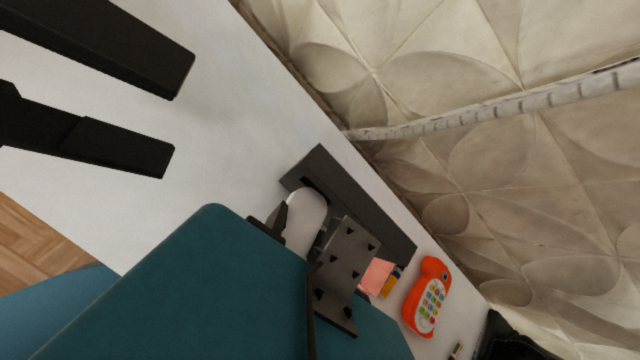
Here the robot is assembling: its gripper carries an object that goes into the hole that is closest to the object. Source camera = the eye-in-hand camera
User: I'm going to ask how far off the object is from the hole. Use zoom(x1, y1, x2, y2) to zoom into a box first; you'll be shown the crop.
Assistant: zoom(230, 150, 350, 270)
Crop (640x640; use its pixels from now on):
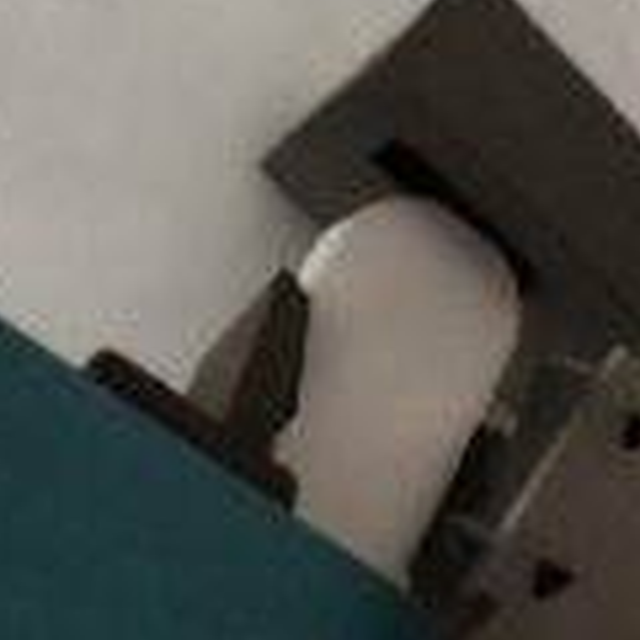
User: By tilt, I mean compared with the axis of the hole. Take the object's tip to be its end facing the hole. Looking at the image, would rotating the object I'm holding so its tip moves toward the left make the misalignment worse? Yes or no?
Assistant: Yes
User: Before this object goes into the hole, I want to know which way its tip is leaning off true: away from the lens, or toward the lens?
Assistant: Away from the lens
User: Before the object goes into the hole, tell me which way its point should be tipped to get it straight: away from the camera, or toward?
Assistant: Toward
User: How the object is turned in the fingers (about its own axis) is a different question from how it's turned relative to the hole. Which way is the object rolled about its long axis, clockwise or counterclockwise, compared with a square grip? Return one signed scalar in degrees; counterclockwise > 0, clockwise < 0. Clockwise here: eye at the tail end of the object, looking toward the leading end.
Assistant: 1
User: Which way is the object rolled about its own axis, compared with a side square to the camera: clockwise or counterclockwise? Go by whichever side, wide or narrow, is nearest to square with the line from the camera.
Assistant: Clockwise
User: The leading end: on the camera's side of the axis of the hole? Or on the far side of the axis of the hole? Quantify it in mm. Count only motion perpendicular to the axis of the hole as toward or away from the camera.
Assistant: Hard to tell from this view: probably between 4.0 mm to the camera's side and 11.0 mm to the far side. A closer look or another angle would help.
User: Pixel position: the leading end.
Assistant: (451, 233)
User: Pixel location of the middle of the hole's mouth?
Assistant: (460, 224)
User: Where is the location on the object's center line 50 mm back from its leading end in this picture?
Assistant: (331, 448)
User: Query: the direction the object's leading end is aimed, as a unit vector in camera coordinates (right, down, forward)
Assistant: [0.42, -0.74, 0.53]
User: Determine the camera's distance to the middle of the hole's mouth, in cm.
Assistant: 21.7 cm
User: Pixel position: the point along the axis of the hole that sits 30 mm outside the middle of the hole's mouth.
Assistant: (364, 334)
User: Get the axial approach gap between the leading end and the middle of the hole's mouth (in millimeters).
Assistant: 2.8 mm
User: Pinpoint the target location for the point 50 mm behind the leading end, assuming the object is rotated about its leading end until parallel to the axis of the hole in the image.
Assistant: (283, 424)
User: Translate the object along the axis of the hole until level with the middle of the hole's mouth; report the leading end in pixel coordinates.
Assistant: (459, 223)
